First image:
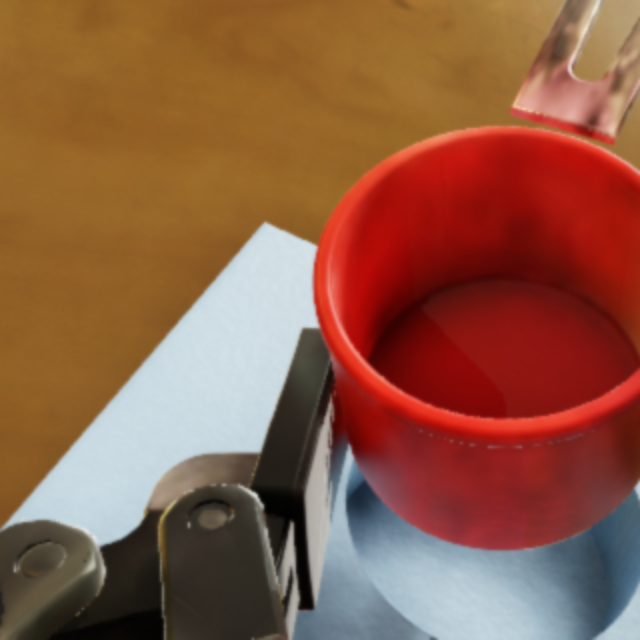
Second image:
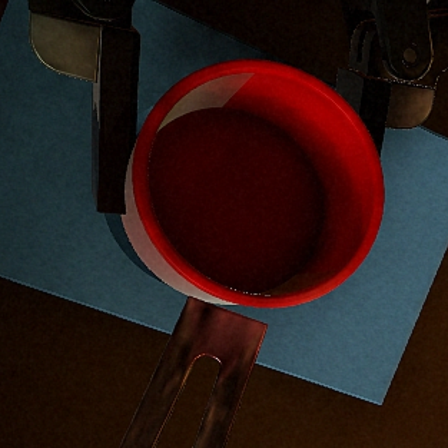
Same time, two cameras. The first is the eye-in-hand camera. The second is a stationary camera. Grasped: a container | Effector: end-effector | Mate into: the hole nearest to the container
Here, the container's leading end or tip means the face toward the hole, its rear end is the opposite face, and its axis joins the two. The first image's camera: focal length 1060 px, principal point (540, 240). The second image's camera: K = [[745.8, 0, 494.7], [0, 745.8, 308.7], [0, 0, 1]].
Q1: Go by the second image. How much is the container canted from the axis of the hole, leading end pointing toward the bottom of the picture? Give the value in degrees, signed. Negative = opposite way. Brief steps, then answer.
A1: Leading end at (231, 203)
30 mm back along its center line: (262, 187)
If it were straight, that would be at (223, 207)
The difference has a component of 19.3 px toward the top of the picture
At about 4.88 px/mm, that's 19.3 / 4.88 = 4.0 mm
Its rear end leans asin(4.0 / 30) = 8° that way, so its leading end points toward the bottom of the picture
Final answer: 8
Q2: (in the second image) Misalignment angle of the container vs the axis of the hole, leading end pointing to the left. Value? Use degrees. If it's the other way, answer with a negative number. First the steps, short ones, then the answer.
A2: Leading end at (231, 203)
30 mm back along its center line: (262, 187)
If it were straight, that would be at (223, 207)
The difference has a component of 39.7 px to the right
At about 5.07 px/mm, that's 39.7 / 5.07 = 7.8 mm
Its rear end leans asin(7.8 / 30) = 15° that way, so its leading end points to the left
Final answer: 15
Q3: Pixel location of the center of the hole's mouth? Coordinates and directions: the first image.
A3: (500, 507)
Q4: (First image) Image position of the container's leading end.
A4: (503, 400)
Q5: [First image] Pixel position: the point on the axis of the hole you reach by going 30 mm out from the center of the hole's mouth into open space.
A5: (550, 405)
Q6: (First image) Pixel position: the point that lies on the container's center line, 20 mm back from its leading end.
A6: (505, 331)
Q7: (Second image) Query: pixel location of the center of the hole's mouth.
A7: (209, 196)
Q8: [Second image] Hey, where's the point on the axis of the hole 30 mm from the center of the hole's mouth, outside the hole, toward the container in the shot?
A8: (199, 199)
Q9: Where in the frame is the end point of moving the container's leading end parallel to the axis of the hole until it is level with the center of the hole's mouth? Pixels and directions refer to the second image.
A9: (237, 200)
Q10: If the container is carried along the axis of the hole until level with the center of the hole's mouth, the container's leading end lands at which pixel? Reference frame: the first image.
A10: (461, 499)
